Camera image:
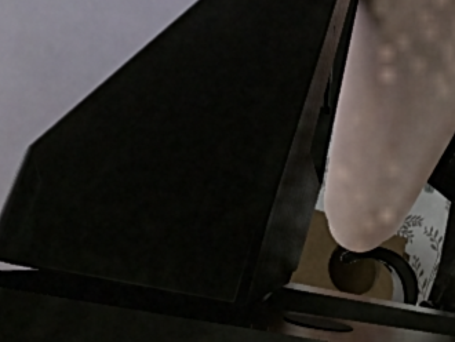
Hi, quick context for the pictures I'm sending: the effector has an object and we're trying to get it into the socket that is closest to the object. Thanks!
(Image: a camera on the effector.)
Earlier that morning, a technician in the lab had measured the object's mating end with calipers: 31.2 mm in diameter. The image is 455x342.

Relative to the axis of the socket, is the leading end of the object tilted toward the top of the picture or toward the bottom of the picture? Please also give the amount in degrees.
6 deg down
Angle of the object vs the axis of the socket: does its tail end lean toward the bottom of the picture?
no
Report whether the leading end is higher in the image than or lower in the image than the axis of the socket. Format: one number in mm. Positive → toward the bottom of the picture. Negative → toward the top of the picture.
9.3
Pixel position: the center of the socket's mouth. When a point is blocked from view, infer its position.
[354, 266]
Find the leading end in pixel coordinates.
[359, 220]
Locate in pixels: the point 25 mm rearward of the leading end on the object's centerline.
[367, 197]
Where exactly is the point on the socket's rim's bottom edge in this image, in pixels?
[353, 295]
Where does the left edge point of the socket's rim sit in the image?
[328, 265]
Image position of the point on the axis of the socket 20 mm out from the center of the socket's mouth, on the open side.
[357, 262]
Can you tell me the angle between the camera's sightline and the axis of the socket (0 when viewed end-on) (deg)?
10
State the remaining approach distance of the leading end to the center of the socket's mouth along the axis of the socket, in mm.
Hard to tell when looking along the axis: probably 165 to 208 mm. A side view would settle it.
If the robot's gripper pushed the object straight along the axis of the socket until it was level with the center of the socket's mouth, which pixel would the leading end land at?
[329, 280]
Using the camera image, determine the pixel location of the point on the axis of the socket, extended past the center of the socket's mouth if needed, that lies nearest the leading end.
[401, 197]
